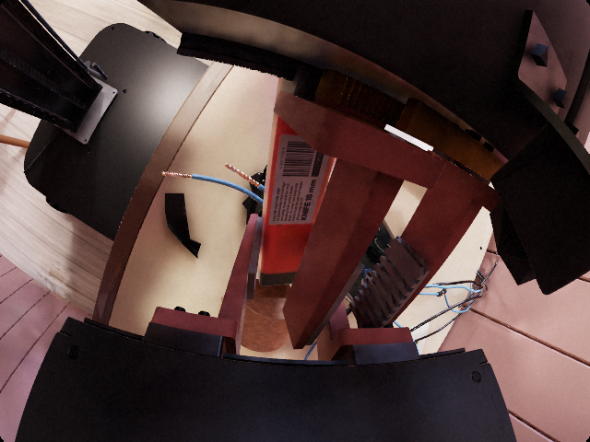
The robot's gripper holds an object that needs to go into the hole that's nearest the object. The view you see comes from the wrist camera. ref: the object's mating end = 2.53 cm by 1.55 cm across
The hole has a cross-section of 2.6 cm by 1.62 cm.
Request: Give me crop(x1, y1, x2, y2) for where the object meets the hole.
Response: crop(210, 160, 390, 340)
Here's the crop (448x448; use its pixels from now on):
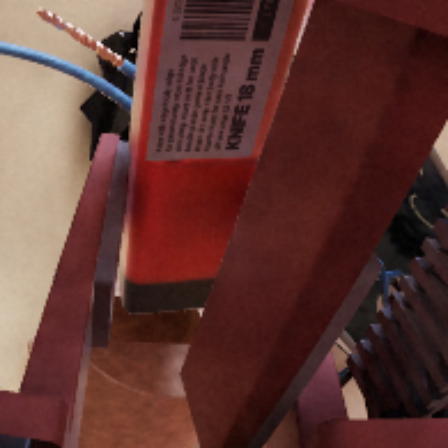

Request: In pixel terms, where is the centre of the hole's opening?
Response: (157, 320)

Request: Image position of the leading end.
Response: (166, 291)

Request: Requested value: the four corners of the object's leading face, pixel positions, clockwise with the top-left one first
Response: (117, 271), (205, 265), (217, 309), (124, 318)

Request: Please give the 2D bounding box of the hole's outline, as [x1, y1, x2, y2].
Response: [107, 294, 209, 345]

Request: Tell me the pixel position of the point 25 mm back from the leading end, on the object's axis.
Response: (178, 231)

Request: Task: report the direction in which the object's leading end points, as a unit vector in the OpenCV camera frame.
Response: [-0.16, 0.72, 0.67]

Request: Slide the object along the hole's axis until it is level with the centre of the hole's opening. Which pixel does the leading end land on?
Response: (156, 315)

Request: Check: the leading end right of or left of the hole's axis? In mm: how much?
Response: 0.8 mm left

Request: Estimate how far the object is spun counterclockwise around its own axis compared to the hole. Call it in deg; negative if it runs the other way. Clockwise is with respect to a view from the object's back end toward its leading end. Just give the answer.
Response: 2

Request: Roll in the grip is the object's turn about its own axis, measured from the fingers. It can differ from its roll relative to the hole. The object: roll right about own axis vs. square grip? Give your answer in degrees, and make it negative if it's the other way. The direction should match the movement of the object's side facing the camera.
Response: 13

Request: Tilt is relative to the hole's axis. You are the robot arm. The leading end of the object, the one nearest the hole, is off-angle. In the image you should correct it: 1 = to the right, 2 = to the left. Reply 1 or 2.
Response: 2

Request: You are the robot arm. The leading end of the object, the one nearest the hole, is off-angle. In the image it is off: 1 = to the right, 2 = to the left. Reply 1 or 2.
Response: 1

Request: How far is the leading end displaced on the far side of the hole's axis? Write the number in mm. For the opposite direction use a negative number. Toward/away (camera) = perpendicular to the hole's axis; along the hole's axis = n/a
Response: 1.6

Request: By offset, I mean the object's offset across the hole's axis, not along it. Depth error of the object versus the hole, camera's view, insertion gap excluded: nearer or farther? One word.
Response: farther

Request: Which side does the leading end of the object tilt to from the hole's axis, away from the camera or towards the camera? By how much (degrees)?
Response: 15° away

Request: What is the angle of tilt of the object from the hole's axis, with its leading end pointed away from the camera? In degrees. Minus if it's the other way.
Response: 15

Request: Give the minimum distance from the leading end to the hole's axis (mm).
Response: 1.8
